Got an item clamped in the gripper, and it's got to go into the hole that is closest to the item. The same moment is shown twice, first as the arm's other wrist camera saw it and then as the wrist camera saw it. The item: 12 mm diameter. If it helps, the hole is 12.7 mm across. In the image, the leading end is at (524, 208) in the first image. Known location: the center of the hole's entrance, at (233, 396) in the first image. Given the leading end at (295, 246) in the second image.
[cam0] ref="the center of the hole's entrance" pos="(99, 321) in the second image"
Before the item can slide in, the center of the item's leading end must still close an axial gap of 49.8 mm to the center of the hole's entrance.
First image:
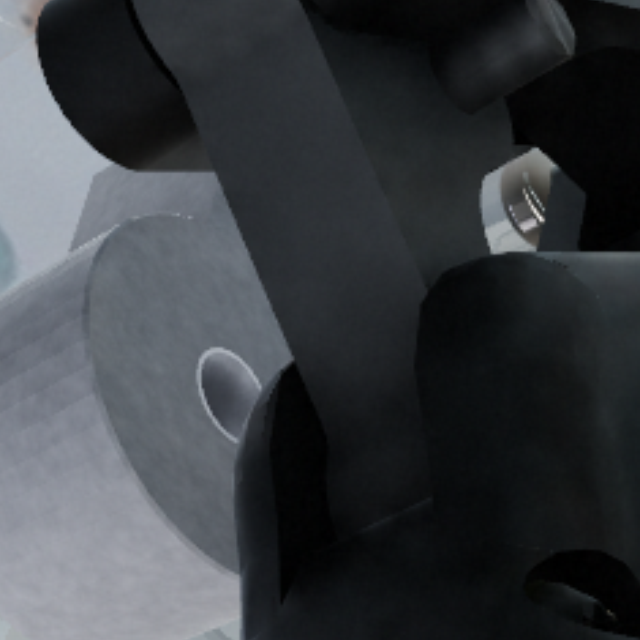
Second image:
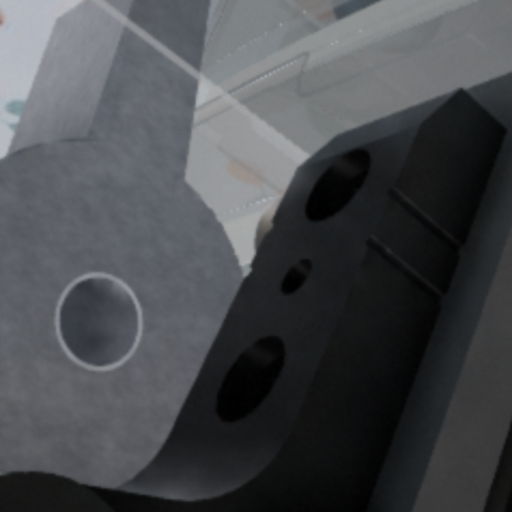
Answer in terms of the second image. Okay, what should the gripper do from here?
Tilt the item's back end 4° toward the top of the picture and 5° further from the camera, pivoting on its leading end. Shift the item 3.8 mm toward the bottom of the picture and 2.0 mm further from the camera. Then guide it straight in.
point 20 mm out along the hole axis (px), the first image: (349, 338)
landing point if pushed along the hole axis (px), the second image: (82, 298)
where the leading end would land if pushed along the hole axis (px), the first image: (217, 368)
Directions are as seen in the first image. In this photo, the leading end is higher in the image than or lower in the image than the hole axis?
higher
